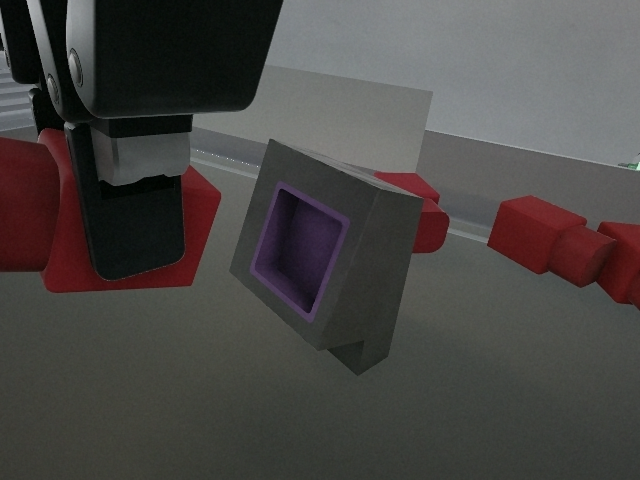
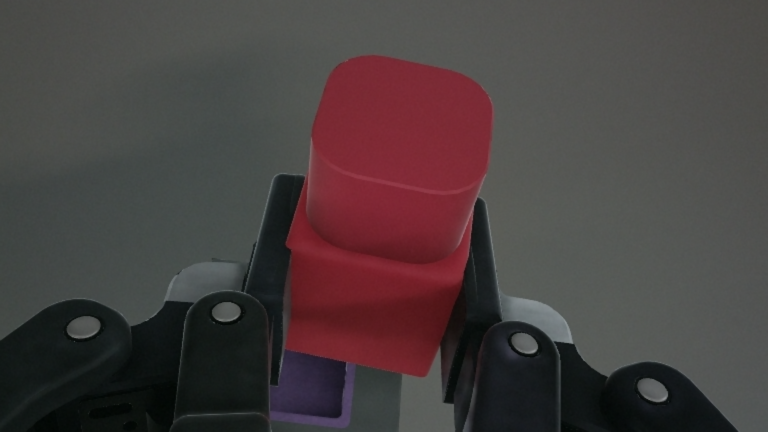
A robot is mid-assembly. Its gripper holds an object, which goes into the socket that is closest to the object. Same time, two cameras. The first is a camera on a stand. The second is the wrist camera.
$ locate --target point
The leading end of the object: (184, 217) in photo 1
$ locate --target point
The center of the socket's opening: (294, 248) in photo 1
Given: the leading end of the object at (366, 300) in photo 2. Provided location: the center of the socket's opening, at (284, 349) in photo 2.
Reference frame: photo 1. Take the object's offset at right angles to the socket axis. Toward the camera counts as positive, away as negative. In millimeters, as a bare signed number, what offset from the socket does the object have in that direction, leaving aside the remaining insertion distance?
-16.6
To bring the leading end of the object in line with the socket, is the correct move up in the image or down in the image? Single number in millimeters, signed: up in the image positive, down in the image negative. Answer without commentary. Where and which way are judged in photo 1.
-8.1
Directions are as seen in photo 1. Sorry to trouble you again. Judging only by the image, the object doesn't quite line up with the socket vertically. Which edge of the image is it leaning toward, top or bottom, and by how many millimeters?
Top, 8.1 mm
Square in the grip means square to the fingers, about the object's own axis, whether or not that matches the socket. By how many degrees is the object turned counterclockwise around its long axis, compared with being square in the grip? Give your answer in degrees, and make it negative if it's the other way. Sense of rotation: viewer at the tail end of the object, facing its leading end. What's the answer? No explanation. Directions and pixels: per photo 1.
-6
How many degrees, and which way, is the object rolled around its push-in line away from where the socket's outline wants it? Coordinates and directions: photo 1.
5° clockwise.
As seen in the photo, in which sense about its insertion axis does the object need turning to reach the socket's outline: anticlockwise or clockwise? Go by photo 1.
anticlockwise
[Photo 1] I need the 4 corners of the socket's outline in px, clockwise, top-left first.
(280, 187), (343, 223), (309, 315), (253, 268)
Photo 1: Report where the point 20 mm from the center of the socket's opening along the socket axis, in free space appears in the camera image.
(247, 247)
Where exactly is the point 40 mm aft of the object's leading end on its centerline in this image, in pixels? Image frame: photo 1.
(32, 205)
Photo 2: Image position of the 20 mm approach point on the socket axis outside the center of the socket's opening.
(285, 312)
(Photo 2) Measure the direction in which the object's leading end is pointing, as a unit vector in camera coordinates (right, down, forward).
[-0.13, 0.60, 0.79]
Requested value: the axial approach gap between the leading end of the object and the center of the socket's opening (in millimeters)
32.7 mm
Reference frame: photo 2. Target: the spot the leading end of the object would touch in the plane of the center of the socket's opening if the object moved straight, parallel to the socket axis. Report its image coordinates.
(354, 362)
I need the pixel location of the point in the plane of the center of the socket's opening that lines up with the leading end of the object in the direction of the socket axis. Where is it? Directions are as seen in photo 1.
(264, 224)
